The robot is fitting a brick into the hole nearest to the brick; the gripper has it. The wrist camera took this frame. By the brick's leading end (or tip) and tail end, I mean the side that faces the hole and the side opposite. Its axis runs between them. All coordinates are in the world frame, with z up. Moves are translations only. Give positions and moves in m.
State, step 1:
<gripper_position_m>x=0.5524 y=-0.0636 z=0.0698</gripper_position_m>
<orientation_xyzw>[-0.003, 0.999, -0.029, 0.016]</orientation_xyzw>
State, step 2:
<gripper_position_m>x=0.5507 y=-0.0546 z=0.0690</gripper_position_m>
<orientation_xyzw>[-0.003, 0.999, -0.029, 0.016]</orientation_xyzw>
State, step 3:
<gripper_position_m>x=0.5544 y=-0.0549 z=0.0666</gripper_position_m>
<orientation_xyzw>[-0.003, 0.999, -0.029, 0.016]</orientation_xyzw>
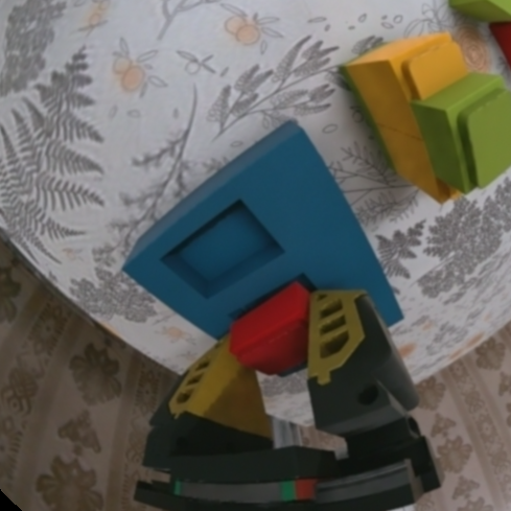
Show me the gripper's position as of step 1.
x=0.5524 y=-0.0636 z=0.0698
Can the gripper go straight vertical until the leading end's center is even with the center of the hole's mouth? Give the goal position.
x=0.5544 y=-0.0549 z=0.0612
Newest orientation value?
[-0.003, 0.999, -0.029, 0.016]
